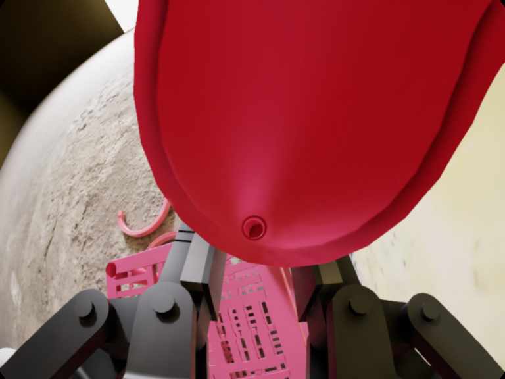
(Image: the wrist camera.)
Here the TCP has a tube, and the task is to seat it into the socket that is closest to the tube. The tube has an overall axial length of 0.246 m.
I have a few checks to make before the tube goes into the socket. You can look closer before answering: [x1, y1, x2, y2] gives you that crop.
[190, 190, 290, 290]
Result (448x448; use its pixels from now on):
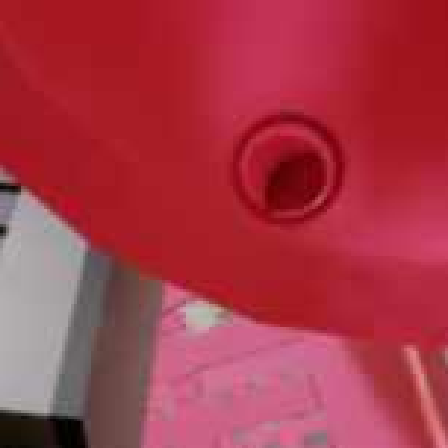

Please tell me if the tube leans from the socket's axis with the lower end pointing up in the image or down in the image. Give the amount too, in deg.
Up, 14°

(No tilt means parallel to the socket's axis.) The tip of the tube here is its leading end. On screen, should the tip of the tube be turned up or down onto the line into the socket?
down

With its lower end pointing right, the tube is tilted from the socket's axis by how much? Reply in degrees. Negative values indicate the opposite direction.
-13

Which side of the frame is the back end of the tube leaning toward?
Right

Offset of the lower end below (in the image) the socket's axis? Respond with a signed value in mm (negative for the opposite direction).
4

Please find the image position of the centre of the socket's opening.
[287, 167]

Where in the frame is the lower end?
[285, 175]

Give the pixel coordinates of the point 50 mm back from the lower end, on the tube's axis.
[290, 160]

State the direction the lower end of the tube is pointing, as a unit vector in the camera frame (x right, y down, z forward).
[-0.01, 0.23, 0.97]

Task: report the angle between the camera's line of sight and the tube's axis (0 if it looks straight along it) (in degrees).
3°

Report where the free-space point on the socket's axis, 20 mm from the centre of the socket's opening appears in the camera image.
[265, 138]

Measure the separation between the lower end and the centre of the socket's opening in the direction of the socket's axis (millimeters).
7 mm

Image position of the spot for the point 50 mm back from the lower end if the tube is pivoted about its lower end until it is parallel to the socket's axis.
[219, 90]

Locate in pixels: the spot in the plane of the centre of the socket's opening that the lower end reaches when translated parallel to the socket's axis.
[291, 183]
